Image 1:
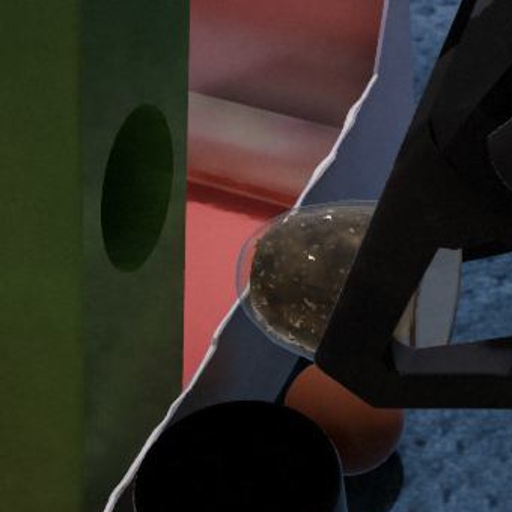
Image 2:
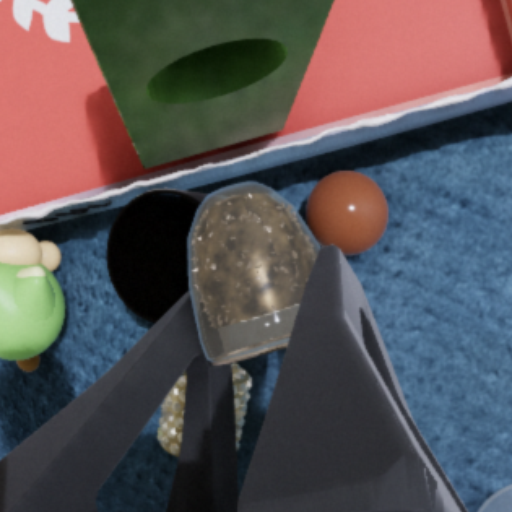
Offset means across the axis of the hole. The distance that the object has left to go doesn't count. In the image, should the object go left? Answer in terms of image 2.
No
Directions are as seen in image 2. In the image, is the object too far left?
Yes
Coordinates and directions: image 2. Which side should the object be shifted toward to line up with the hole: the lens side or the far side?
the lens side
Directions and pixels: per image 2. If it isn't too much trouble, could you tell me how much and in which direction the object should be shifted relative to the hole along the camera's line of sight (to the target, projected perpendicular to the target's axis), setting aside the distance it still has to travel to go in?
10.3 mm toward the camera
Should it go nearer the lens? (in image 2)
Yes
